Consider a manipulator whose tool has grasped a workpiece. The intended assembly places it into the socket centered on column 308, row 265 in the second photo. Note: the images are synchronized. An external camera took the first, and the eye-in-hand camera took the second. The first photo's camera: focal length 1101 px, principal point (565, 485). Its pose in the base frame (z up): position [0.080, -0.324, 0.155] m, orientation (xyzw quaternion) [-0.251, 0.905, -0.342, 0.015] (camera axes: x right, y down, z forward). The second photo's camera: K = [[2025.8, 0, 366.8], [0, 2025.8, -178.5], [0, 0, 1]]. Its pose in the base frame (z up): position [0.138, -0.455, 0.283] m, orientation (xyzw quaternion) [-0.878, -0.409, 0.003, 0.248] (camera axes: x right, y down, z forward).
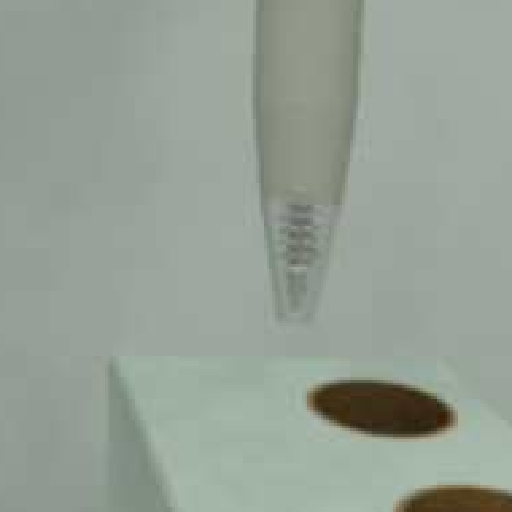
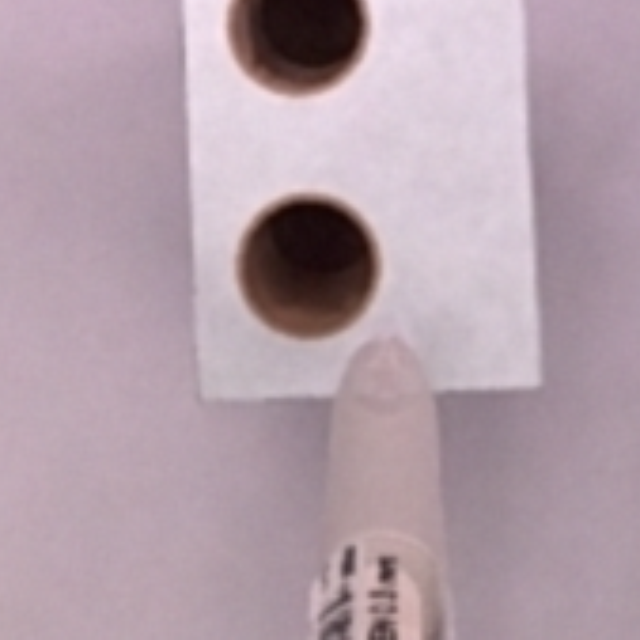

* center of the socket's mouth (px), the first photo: (382, 407)
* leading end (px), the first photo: (295, 323)
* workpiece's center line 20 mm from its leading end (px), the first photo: (304, 118)
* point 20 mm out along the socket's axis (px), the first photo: (408, 217)
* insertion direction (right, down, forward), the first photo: [-0.19, 0.89, 0.41]
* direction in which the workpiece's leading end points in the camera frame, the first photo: [-0.11, 0.96, 0.27]
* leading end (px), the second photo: (385, 331)
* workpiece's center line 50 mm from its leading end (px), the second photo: (382, 558)
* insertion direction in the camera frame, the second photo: [0.02, 0.06, 1.00]
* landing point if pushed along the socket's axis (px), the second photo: (386, 319)
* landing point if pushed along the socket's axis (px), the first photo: (289, 385)

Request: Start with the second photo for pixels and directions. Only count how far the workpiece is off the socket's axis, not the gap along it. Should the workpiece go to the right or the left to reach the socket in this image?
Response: The left

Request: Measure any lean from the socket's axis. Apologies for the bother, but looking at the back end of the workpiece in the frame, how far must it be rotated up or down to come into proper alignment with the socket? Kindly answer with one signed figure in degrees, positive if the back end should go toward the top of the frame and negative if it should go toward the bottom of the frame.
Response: +10°

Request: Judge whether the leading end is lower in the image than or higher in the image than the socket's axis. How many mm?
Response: lower, 5.7 mm

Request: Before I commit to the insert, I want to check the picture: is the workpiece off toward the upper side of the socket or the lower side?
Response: It's off toward the lower side in the picture.

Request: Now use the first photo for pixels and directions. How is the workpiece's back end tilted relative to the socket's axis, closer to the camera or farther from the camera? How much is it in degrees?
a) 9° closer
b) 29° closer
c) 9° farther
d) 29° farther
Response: c

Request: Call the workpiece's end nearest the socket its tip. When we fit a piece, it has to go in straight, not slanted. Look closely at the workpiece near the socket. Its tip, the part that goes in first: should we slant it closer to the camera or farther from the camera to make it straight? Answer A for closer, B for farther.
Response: B
